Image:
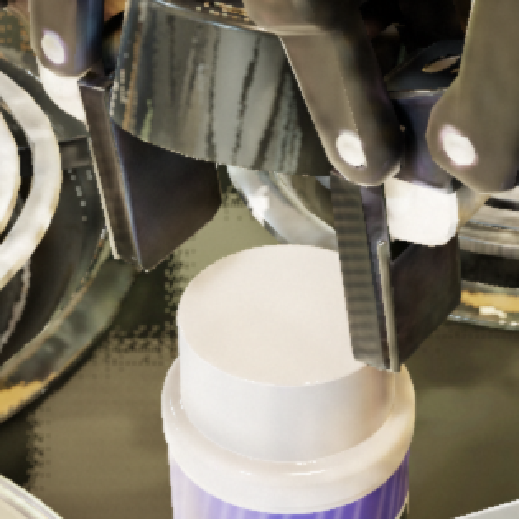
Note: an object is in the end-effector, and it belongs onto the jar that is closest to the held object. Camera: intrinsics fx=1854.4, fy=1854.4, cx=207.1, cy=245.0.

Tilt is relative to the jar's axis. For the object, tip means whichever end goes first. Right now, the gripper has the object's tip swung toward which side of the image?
Left
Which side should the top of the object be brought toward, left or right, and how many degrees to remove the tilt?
Left, 10.3°
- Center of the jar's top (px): [287, 310]
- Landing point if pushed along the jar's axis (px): [256, 353]
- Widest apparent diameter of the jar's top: 221 px
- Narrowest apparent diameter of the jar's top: 138 px
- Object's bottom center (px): [251, 132]
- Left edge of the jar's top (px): [175, 311]
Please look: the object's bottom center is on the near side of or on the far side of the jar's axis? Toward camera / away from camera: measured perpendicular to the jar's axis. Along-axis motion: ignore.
Near side
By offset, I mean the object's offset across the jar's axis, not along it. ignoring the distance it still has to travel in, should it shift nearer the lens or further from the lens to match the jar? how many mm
further from the lens, 11.4 mm
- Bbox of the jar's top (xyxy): [177, 244, 397, 381]
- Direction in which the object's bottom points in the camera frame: [-0.16, 0.94, 0.30]
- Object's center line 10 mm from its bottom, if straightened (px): [250, 76]
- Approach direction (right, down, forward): [0.03, 0.80, 0.60]
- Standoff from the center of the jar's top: 0.0441 m
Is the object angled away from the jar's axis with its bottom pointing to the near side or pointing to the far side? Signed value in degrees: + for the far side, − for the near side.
-19.4
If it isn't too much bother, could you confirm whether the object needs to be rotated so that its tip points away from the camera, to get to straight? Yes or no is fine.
Yes
